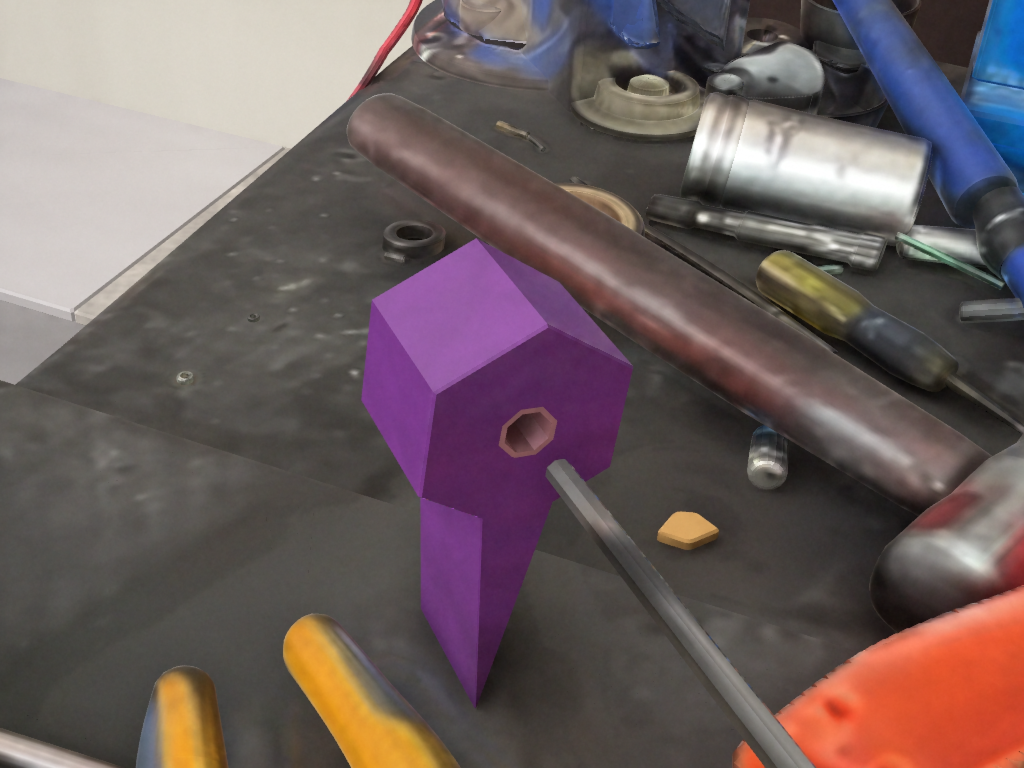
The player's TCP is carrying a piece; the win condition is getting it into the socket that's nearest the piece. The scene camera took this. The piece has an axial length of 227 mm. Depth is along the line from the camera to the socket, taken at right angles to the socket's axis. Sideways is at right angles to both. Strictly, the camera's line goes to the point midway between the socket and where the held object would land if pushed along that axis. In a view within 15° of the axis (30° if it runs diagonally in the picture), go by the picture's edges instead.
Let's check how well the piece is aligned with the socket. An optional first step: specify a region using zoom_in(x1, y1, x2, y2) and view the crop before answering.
zoom_in(430, 360, 650, 580)
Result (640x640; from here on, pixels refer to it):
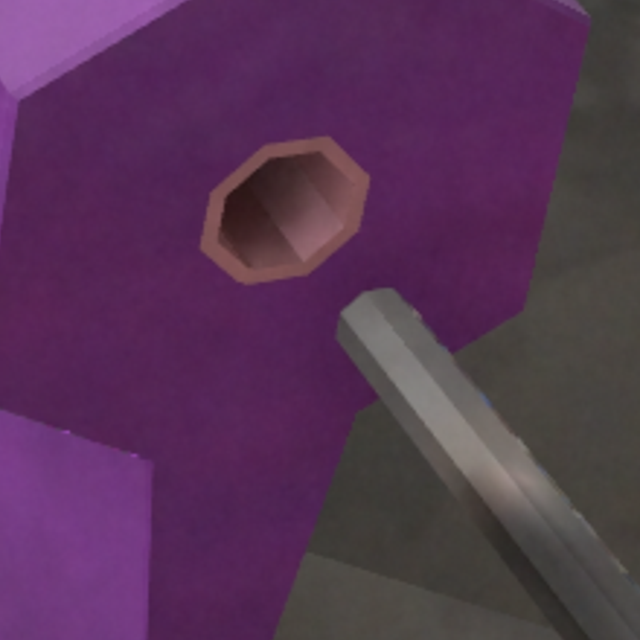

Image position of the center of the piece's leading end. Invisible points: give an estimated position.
[369, 316]

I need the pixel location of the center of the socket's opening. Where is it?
[285, 211]

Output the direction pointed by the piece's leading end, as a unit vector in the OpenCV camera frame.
[-0.43, -0.53, 0.73]

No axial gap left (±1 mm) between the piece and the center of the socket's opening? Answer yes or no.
No

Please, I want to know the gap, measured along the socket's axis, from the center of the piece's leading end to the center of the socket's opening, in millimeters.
9.5 mm

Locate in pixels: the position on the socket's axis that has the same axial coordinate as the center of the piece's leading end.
[350, 300]

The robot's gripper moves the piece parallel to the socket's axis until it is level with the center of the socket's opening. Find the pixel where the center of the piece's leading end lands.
[304, 228]

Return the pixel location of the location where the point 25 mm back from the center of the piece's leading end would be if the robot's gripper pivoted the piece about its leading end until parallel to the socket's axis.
[557, 574]

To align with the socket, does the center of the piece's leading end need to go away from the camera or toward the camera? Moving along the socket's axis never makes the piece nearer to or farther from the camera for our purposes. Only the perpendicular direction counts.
Toward

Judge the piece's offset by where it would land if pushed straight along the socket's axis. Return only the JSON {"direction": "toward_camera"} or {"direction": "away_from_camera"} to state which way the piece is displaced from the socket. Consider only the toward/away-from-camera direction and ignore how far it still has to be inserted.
{"direction": "away_from_camera"}

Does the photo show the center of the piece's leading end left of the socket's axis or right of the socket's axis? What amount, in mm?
Right, 0.4 mm
